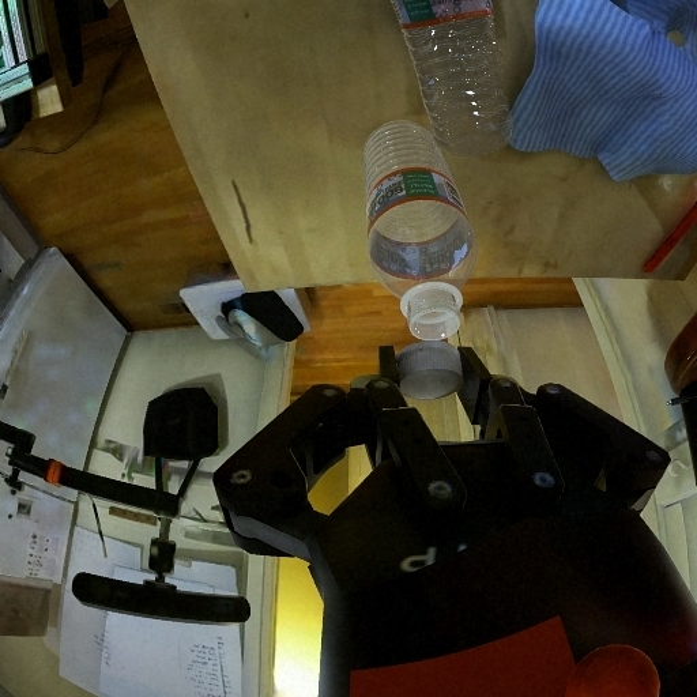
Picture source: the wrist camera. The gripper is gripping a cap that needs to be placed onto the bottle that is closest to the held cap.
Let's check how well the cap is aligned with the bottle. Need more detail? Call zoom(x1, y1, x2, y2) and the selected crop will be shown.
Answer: zoom(350, 260, 500, 410)
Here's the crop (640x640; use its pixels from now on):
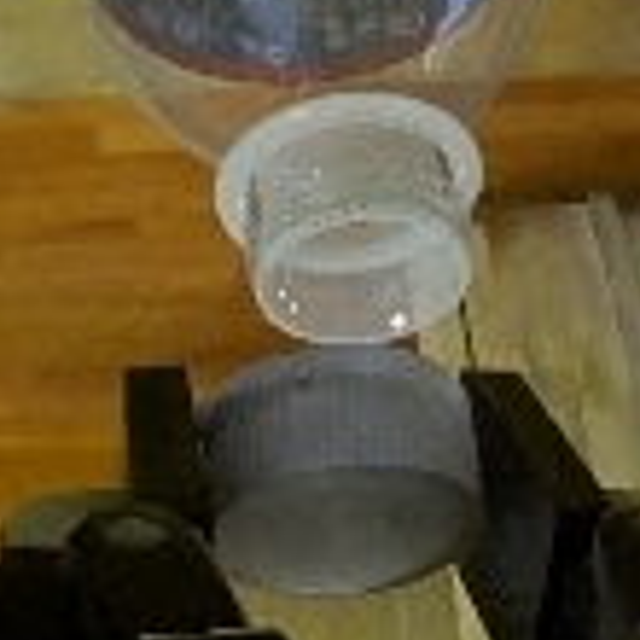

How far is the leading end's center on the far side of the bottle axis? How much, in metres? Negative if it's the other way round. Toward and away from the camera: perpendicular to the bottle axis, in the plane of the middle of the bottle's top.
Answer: 0.002

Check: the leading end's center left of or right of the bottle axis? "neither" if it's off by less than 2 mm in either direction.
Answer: left

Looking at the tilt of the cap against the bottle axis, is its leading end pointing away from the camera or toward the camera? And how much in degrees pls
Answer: away, 1 deg
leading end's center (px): (331, 420)
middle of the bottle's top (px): (364, 283)
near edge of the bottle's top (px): (356, 214)
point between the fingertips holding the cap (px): (317, 447)
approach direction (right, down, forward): [0.02, -0.83, 0.55]
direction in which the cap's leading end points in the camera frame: [0.02, -0.82, 0.56]
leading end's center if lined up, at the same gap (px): (381, 404)
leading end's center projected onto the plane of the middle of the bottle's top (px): (317, 300)
